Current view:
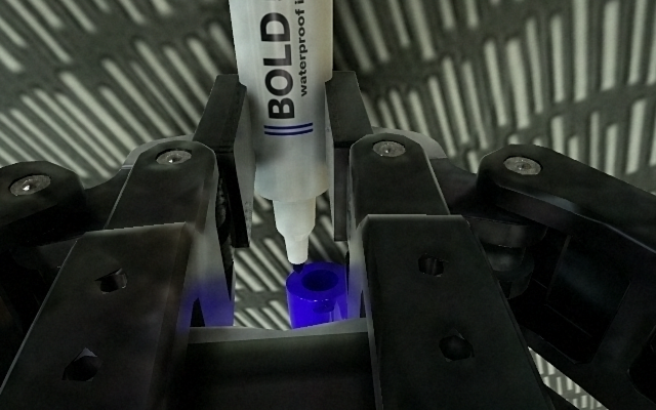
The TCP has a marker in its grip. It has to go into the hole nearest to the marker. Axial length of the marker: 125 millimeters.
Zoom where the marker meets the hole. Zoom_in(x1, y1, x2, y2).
zoom_in(240, 210, 360, 330)
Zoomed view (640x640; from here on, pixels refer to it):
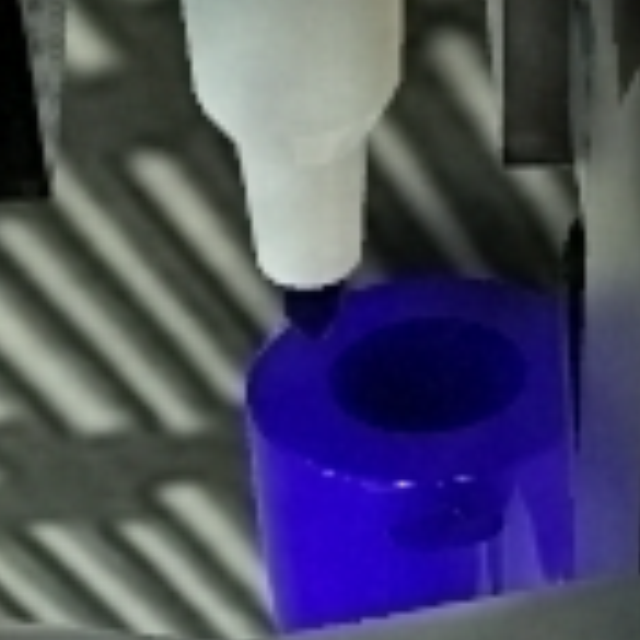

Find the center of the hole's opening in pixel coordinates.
[427, 376]

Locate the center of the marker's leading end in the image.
[315, 339]

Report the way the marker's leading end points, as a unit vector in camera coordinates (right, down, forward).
[0.00, 0.73, 0.68]

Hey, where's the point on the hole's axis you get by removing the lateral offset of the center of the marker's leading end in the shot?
[427, 326]

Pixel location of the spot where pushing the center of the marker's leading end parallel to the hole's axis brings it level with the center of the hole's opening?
[318, 390]

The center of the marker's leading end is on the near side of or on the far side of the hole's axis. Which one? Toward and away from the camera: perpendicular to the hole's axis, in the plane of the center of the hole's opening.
Near side

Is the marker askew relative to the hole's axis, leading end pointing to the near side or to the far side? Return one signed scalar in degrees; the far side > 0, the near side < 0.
0
